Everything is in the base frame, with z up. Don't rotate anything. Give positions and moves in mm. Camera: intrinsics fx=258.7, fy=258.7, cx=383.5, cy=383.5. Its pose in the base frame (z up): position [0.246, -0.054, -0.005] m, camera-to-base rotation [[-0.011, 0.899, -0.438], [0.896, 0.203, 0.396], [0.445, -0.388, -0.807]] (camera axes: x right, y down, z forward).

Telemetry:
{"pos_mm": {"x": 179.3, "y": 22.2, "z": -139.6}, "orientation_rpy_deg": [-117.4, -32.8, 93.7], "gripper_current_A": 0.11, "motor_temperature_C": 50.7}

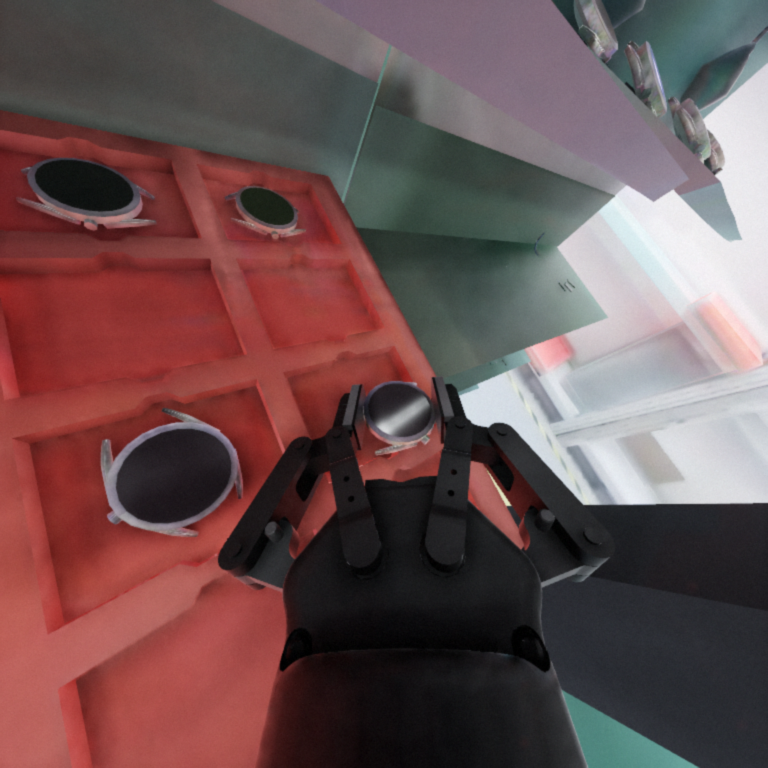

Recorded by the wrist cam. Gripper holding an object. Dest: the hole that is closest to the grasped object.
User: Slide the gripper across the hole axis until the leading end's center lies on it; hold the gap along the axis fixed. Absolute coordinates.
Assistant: {"x": 167.7, "y": 5.2, "z": -139.6}
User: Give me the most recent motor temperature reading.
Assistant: 50.7 C
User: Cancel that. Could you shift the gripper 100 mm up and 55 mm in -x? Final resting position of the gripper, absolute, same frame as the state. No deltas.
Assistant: {"x": 124.3, "y": 22.2, "z": -39.6}
